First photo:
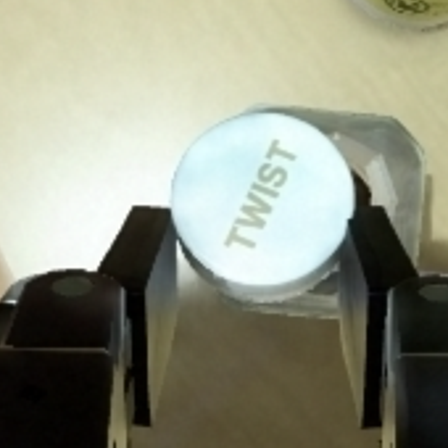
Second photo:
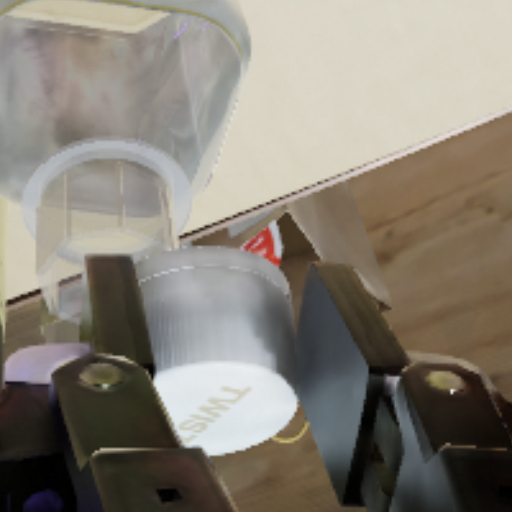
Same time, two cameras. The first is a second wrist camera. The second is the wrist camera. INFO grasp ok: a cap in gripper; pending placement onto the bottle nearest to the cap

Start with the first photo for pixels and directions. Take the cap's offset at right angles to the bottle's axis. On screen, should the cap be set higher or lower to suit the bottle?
higher

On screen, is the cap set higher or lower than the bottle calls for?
lower

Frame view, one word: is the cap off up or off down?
down

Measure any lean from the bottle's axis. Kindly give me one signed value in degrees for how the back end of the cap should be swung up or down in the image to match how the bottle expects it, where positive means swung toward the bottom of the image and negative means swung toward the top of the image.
+7°

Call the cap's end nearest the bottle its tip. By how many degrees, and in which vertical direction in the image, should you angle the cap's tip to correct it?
7° up

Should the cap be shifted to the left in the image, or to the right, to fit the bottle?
It should be shifted to the right.

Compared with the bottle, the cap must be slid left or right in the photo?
Right
